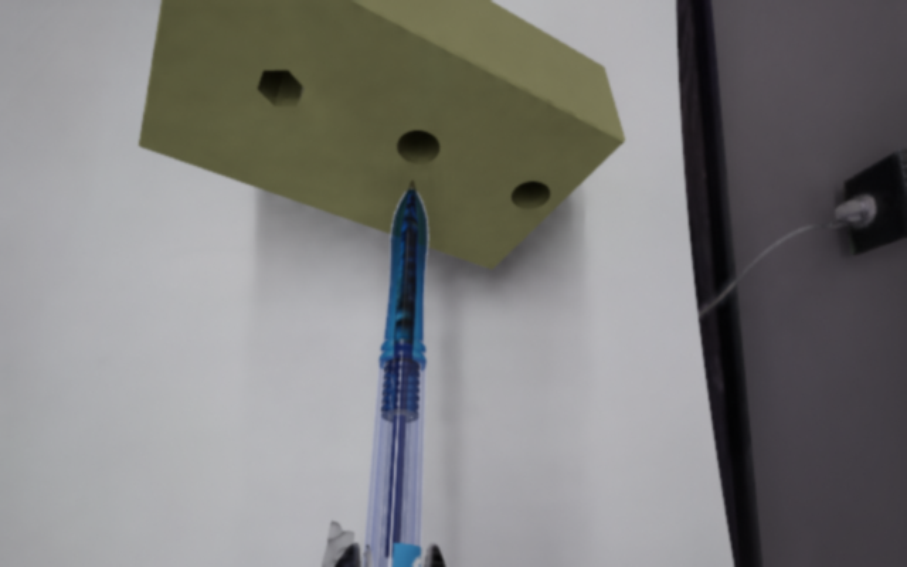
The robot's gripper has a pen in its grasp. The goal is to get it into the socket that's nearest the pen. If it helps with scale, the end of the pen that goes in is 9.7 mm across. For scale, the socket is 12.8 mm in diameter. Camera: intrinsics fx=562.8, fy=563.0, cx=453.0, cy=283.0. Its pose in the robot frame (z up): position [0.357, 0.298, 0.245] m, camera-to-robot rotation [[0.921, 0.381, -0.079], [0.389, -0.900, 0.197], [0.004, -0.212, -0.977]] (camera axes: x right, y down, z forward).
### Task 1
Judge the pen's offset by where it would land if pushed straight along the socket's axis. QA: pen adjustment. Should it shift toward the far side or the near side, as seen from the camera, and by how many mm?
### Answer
Far side, 4 mm
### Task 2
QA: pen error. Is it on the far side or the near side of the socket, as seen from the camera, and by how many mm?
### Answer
Near side, 4 mm
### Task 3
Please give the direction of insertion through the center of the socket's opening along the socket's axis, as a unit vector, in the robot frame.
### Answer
[-0.37, 0.84, -0.40]
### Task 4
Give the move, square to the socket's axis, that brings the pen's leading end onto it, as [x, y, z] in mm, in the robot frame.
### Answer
[1.5, -0.9, -3.3]
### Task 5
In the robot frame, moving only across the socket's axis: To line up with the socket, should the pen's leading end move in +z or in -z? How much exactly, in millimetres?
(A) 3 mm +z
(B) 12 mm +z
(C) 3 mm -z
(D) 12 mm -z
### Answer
C
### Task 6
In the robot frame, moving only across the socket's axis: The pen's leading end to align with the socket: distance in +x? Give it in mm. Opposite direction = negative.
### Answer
2
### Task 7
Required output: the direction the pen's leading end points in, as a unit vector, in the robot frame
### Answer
[-0.36, 0.85, -0.38]
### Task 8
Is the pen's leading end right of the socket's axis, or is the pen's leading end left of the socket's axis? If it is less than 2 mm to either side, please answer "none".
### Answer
none
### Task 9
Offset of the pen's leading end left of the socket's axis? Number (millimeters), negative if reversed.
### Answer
1
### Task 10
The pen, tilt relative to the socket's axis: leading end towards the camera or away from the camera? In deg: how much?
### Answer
1° towards
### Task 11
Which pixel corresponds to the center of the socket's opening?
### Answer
[418, 147]
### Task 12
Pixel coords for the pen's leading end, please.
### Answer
[412, 180]
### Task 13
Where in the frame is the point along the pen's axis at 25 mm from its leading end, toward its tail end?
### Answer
[408, 252]
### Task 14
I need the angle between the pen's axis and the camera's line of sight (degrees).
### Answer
45
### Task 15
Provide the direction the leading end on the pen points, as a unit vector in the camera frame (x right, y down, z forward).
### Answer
[0.00, -0.82, 0.57]
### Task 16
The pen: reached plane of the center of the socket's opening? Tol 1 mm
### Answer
No
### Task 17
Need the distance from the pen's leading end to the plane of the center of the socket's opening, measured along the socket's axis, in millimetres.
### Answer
18
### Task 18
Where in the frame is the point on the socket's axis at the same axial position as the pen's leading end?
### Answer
[417, 189]
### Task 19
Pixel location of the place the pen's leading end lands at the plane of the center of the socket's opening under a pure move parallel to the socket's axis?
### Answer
[414, 137]
